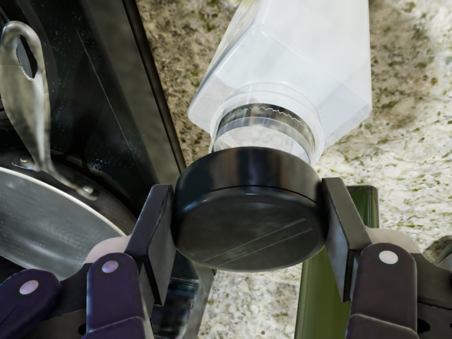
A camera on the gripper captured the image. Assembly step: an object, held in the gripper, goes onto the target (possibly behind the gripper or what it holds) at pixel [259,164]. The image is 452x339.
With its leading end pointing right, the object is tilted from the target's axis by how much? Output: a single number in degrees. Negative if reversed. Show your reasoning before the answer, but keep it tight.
Leading end at (247, 195)
10 mm back along its center line: (248, 217)
If it were straight, that would be at (242, 216)
The difference has a component of 6.2 px right
At about 2.79 px/mm, that's 6.2 / 2.79 = 2.2 mm
Its rear end leans asin(2.2 / 10) = 13° that way, so its leading end points left
=> -13
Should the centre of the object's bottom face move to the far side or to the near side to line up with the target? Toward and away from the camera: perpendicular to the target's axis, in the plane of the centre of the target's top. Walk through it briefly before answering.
Leading end at (247, 195), target at (259, 164)
Gap along the axis ≈ 29.1 mm
Pushed straight on, it lands at (261, 142)
Its miss has a component of 21.6 px to the near side
Scale that way ≈ 1.56 px/mm
Offset = 21.6 / 1.56 = 13.8 mm
=> far side
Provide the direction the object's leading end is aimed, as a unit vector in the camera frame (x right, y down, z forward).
[0.02, -0.77, 0.64]
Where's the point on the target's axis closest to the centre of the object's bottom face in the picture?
(246, 215)
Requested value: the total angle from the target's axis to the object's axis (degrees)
13°
